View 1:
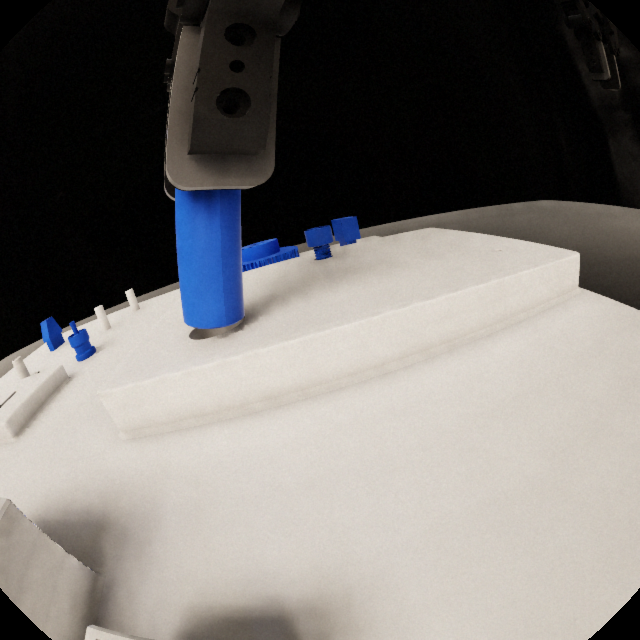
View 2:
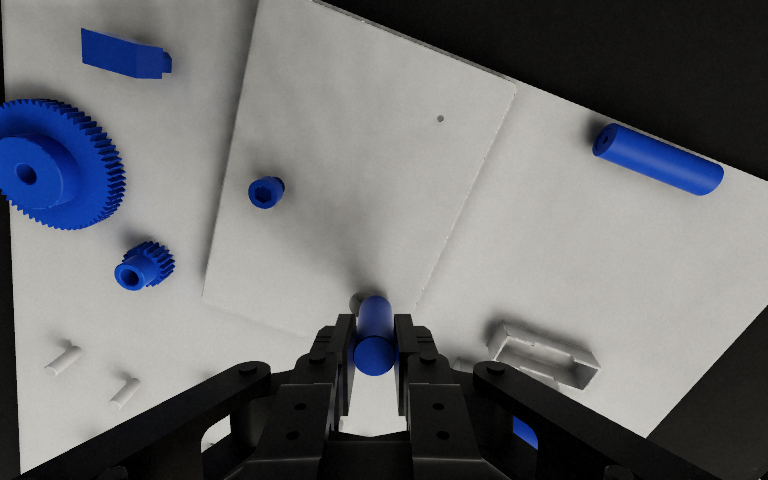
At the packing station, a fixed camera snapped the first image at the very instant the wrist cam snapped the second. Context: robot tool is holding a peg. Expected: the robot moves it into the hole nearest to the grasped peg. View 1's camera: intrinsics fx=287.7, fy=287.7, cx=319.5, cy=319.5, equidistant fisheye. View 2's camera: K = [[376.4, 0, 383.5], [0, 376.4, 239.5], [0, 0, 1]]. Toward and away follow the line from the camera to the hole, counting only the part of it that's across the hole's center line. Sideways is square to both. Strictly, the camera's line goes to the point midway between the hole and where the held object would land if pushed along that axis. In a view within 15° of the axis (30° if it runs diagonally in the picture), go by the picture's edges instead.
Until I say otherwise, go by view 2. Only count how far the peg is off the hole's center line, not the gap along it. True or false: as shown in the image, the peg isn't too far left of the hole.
True
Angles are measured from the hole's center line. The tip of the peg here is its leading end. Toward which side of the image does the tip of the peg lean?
Left
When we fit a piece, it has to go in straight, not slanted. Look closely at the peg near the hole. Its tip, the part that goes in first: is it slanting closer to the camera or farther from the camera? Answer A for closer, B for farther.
B
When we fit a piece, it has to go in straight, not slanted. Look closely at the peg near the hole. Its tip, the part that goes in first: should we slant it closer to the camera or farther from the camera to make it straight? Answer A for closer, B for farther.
A
